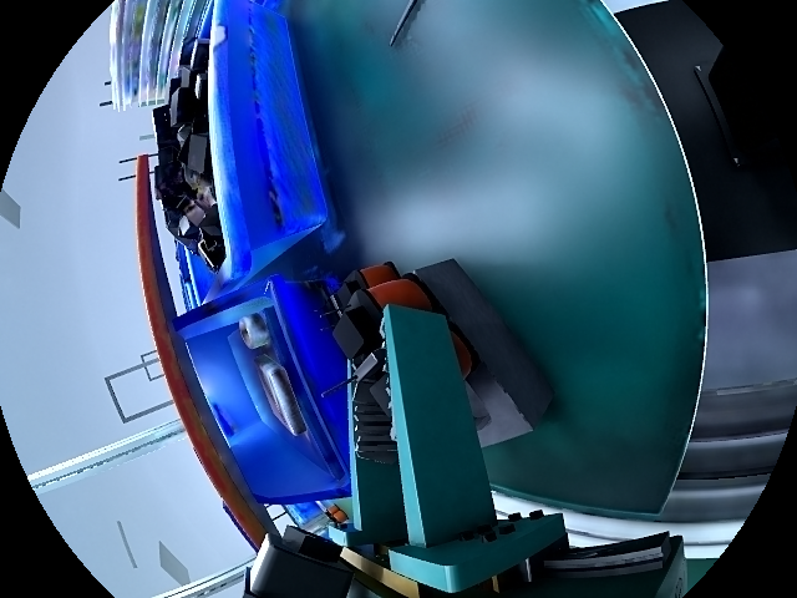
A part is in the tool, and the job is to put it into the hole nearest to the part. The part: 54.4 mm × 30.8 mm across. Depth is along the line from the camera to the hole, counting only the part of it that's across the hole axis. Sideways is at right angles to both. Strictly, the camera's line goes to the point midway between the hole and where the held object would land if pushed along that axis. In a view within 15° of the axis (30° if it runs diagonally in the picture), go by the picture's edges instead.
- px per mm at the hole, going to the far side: 1.3

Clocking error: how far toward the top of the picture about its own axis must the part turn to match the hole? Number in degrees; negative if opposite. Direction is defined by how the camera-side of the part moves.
0

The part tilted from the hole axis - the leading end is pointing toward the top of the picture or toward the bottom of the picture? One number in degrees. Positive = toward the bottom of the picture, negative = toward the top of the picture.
-1
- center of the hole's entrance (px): [445, 390]

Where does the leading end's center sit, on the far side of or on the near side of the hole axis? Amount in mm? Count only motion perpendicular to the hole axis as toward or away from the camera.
20 mm to the near side

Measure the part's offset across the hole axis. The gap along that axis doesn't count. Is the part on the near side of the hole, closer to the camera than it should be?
Yes
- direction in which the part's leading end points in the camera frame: [0.69, -0.28, 0.67]
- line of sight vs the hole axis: 49 degrees
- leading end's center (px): [429, 331]
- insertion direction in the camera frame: [0.69, -0.27, 0.67]
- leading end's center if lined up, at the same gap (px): [439, 394]
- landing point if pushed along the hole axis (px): [435, 327]

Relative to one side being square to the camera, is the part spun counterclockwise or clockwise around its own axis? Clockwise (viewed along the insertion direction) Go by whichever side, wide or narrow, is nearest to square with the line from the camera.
counterclockwise
